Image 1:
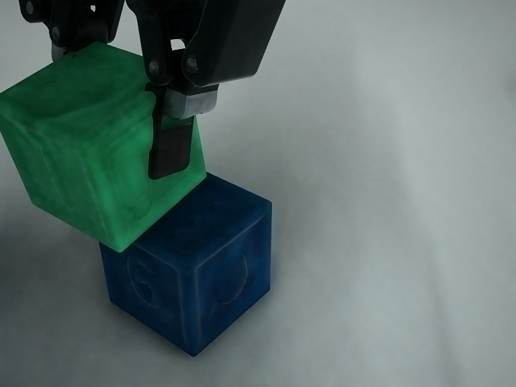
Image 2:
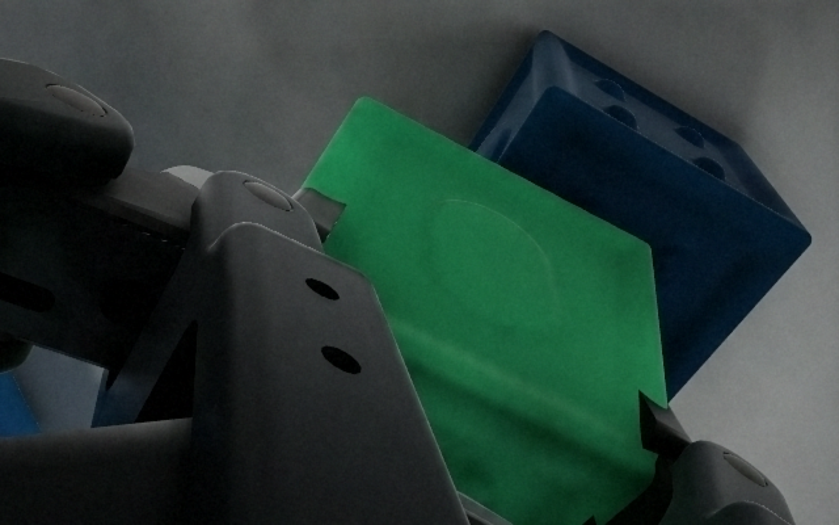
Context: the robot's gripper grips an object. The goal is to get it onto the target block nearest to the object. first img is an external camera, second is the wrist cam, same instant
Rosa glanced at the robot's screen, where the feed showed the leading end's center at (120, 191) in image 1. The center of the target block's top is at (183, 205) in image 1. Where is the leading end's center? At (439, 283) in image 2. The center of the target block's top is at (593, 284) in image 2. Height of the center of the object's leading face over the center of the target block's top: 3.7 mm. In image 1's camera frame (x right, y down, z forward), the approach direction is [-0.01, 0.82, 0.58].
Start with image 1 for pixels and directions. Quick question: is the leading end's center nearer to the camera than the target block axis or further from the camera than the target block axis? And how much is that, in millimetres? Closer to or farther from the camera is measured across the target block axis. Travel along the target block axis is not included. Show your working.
Image 1: leading end at (120, 191), target block at (183, 205)
Image 2: leading end at (439, 283), target block at (593, 284)
Let g be the gap along the axis, d the offset away from image 1's camera, and s the offset to the right in image 1
s ≈ -25.9 mm
In image 1 it looks 8.4 mm out along the axis: 0.81 g + 0.59 d + 0.04 s = 8.4
In image 2 it looks -4.9 mm out along the axis: 0.47 g - 0.88 d - 0.11 s = -4.9
Solving: g = 3.8 mm, d = 10.8 mm
Answer: 10.8 mm further

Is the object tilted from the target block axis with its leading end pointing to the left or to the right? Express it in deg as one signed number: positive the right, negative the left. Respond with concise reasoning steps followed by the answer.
Leading end at (120, 191)
50 mm back along its center line: (91, 92)
If it were straight, that would be at (105, 84)
The difference has a component of 14.2 px to the left
At about 2.69 px/mm, that's 14.2 / 2.69 = 5.3 mm
Its back end leans asin(5.3 / 50) = 6° that way, so its leading end points to the right
Answer: 6

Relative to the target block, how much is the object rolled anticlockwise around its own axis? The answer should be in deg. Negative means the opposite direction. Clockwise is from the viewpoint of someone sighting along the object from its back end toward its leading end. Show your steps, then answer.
Across its leading end, its midline runs from (73, 229) to (162, 157)
Matched to the target block, that would run from (71, 228) to (164, 158)
So it's rolled about 2° anticlockwise
Answer: 2

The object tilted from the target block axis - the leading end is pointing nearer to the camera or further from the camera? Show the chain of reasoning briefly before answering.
If it were straight, the object would be seen about 56° from end-on
It's seen about 51° from end-on
Its back end leans 56 - 51 = 5° nearer to the camera, so its leading end points further from the camera
Answer: further

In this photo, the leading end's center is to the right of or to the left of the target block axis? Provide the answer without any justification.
left

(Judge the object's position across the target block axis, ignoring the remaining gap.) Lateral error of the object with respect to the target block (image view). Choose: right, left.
Left

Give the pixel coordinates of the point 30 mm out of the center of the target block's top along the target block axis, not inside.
(179, 145)

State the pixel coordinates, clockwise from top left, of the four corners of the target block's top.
(91, 211), (182, 158), (273, 200), (186, 266)

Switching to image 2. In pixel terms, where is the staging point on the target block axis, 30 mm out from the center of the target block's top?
(610, 377)

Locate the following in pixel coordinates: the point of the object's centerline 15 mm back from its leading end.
(425, 333)

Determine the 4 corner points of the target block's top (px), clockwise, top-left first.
(547, 80), (819, 241), (630, 450), (393, 324)

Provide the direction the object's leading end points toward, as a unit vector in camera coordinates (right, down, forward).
[0.18, -0.54, 0.82]

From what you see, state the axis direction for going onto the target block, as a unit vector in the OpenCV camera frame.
[0.11, -0.44, 0.89]

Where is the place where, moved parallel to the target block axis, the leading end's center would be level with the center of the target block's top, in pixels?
(441, 273)

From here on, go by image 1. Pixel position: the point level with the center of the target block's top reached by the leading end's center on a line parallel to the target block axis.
(121, 198)
